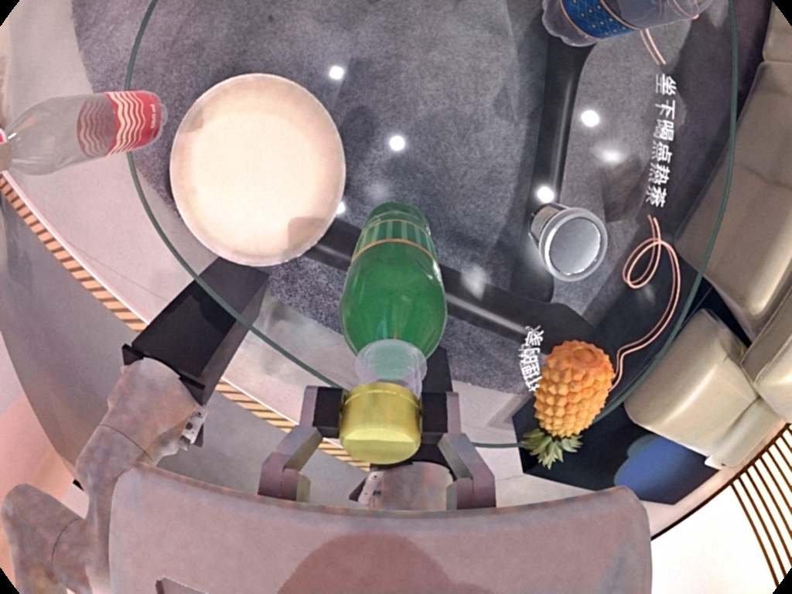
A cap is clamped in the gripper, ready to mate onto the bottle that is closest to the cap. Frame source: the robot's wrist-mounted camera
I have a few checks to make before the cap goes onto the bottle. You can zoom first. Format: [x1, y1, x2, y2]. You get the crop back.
[310, 340, 450, 480]
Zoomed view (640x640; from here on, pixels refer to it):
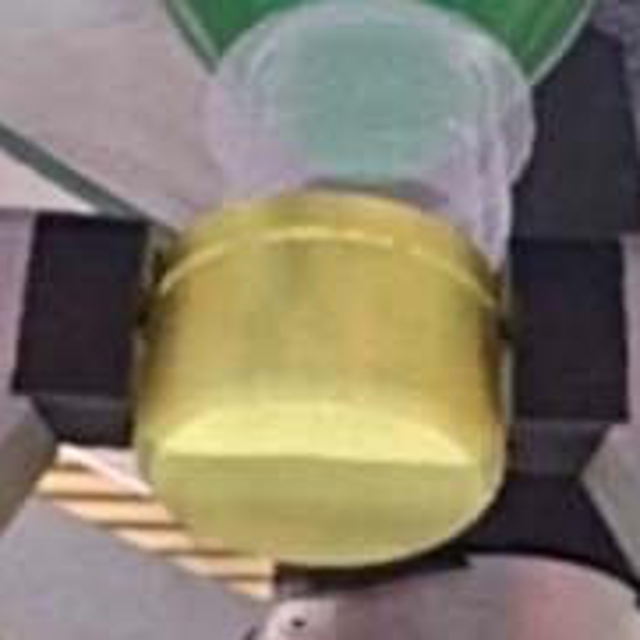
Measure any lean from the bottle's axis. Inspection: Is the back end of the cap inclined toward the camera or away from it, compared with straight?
The back end is inclined 4° away from the camera.
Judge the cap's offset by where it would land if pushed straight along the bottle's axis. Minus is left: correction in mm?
3.1 mm
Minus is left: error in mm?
-3.1 mm
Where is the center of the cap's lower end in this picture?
(327,305)
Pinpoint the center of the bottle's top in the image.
(364,254)
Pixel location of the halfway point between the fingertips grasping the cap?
(330,236)
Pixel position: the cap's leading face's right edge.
(501,312)
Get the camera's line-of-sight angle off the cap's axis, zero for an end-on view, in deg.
53 deg
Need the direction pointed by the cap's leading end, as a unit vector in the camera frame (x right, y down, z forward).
[0.02, -0.56, 0.83]
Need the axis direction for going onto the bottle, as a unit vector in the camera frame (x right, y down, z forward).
[0.01, -0.50, 0.87]
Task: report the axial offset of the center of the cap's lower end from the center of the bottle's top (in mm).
6.2 mm
